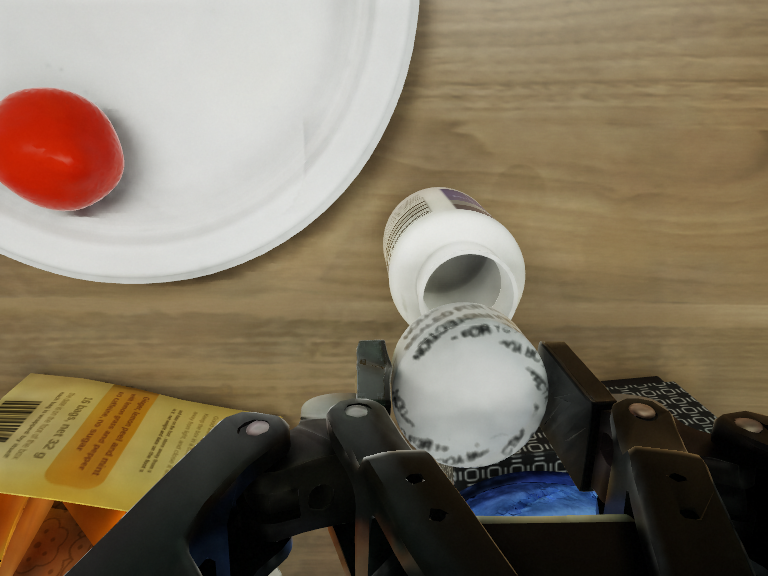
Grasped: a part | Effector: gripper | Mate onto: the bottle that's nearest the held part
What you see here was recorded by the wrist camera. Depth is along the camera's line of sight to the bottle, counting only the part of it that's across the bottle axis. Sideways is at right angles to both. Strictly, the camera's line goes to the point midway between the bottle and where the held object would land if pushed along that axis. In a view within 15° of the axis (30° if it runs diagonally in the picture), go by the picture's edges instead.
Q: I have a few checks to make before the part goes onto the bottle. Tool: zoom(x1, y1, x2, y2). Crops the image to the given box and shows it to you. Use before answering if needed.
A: zoom(350, 200, 610, 460)
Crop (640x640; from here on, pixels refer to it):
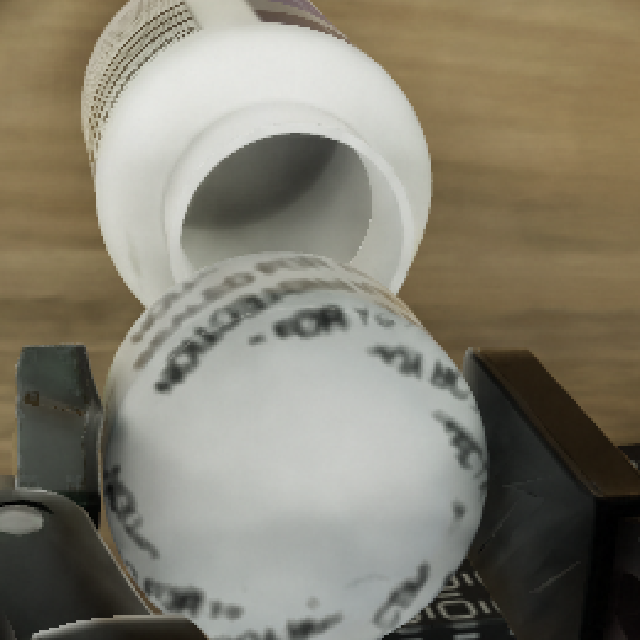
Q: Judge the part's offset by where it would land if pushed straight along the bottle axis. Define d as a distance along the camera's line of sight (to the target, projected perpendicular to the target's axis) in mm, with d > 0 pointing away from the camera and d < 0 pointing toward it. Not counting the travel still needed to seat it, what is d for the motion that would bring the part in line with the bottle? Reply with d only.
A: -6
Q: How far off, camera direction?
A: 6 mm too far from the camera.
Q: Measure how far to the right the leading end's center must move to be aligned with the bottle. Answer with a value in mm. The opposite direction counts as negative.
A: 10
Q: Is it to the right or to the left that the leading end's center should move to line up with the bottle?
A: right
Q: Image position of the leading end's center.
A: [273, 417]
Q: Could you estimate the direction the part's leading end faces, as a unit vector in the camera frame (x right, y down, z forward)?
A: [-0.06, -0.27, 0.96]
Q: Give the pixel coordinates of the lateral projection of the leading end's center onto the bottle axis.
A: [338, 327]
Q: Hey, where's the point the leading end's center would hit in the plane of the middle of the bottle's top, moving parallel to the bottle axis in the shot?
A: [236, 320]
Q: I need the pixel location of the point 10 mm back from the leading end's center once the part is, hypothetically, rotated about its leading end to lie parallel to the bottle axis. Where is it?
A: [289, 457]
